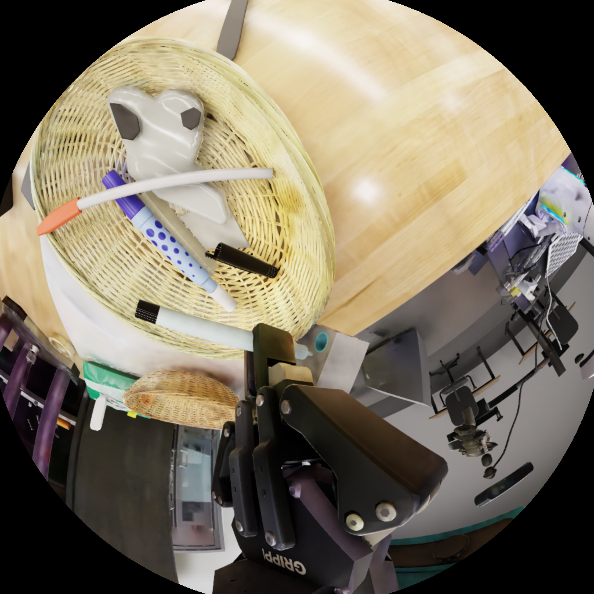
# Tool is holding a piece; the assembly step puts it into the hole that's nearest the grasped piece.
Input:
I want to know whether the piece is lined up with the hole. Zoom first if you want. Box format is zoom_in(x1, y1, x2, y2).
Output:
zoom_in(260, 310, 360, 410)
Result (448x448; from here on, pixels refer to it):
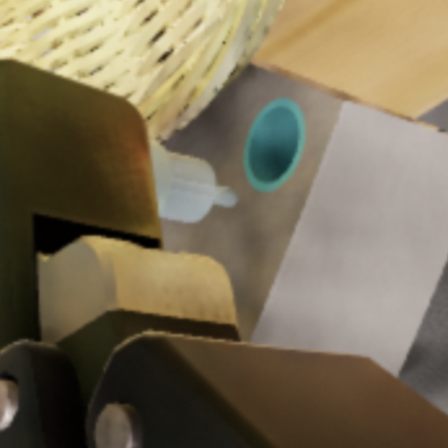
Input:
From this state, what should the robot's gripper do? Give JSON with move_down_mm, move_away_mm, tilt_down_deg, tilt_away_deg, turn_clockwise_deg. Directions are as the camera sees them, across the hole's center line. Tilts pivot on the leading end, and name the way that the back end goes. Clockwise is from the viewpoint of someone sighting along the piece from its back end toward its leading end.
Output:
{"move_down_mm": -9.4, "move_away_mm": 0.5, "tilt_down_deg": -2, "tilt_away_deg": 7, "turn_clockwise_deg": 0}
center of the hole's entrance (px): (273, 144)
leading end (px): (235, 198)
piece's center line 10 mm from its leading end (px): (184, 188)
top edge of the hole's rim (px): (283, 106)
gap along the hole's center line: 4.4 mm
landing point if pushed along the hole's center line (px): (258, 204)
